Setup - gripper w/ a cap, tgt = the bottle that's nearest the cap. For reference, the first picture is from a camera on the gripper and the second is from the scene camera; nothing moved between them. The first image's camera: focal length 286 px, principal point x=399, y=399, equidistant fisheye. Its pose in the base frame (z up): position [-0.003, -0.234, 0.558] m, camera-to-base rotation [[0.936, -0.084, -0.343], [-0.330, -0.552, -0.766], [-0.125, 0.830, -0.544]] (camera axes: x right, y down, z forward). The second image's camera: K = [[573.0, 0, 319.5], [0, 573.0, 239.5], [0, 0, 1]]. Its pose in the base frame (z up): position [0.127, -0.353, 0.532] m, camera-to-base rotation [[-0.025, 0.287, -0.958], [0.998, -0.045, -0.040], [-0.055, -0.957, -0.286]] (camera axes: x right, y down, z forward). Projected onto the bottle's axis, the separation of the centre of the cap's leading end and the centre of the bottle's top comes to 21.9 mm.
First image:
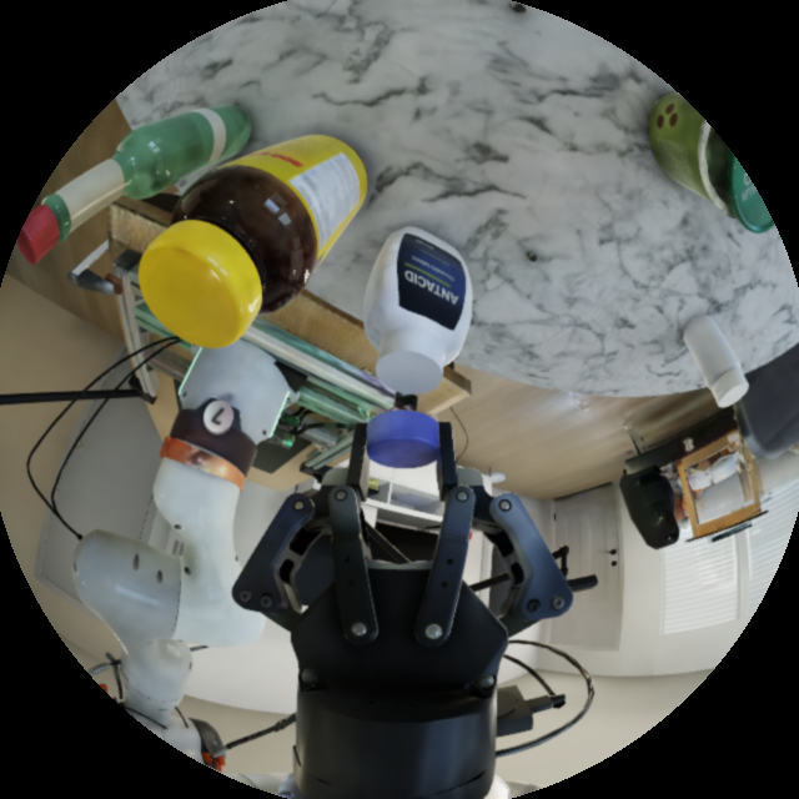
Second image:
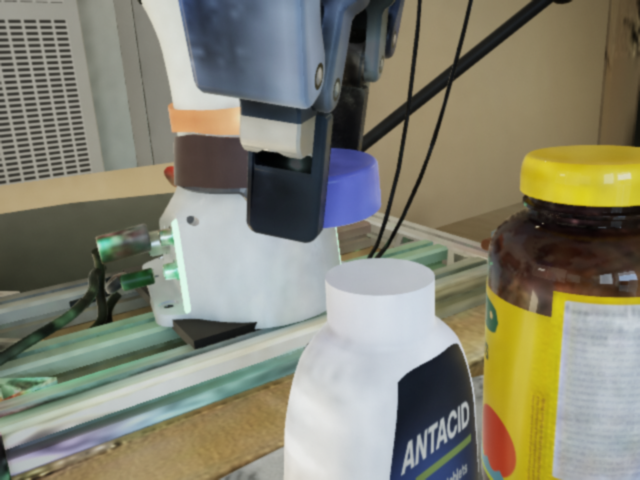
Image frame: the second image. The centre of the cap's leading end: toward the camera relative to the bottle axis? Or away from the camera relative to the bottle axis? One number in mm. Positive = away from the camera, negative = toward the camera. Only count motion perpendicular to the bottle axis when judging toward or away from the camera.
6

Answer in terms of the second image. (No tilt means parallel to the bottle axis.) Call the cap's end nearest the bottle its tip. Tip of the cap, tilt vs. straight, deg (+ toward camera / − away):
-6°

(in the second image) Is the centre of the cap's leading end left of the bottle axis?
yes

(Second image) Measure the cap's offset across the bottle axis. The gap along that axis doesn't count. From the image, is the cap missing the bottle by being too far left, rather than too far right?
Yes
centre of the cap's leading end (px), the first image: x=403, y=429
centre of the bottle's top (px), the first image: x=408, y=374
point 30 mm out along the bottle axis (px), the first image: x=401, y=425
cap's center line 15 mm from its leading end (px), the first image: x=403, y=455
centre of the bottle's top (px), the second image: x=379, y=274
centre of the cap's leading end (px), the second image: x=319, y=207
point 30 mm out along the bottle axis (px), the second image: x=377, y=183
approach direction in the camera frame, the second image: [0.05, 0.96, 0.29]
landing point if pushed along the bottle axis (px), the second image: x=323, y=270
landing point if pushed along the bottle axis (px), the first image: x=408, y=395
